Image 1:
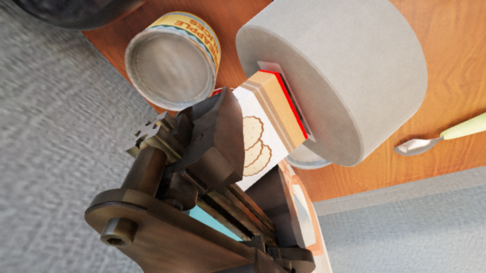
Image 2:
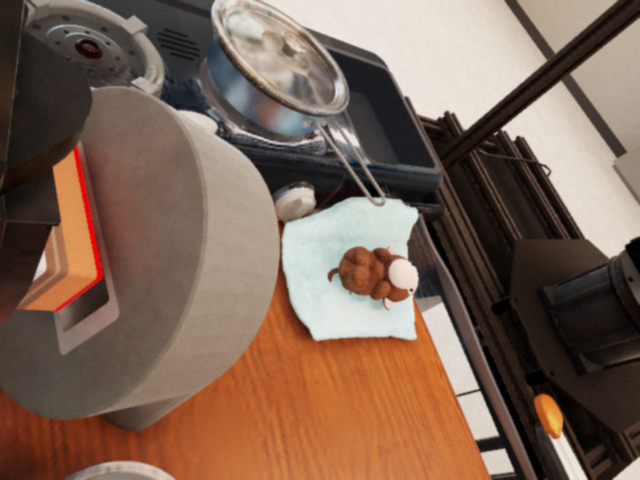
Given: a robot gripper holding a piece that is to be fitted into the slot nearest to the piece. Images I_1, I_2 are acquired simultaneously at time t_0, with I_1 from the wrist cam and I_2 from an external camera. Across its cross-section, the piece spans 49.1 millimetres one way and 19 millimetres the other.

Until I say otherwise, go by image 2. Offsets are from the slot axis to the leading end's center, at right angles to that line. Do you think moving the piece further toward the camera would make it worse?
Yes
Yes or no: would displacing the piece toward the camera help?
No
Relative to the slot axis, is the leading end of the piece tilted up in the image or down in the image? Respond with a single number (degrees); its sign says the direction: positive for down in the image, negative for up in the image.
1
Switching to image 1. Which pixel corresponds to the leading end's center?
(286, 104)
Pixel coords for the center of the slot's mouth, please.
(288, 104)
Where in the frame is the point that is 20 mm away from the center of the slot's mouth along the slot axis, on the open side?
(263, 125)
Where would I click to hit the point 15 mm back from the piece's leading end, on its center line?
(266, 120)
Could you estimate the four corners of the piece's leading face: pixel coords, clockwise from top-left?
(260, 66), (279, 71), (310, 138), (291, 127)
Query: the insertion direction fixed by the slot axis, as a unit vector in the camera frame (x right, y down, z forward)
[0.76, -0.65, 0.05]
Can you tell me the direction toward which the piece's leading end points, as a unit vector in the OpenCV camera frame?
[0.77, -0.63, 0.07]
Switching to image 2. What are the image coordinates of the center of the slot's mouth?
(71, 242)
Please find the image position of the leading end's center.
(69, 221)
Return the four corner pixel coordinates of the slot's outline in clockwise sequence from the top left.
(38, 189), (79, 158), (110, 304), (62, 333)
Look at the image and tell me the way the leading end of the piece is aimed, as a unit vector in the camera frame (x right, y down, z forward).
[0.41, 0.20, 0.89]
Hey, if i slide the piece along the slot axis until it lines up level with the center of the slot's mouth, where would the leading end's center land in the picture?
(78, 223)
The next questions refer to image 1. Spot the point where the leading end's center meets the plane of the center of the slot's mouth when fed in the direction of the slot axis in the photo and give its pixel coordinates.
(290, 101)
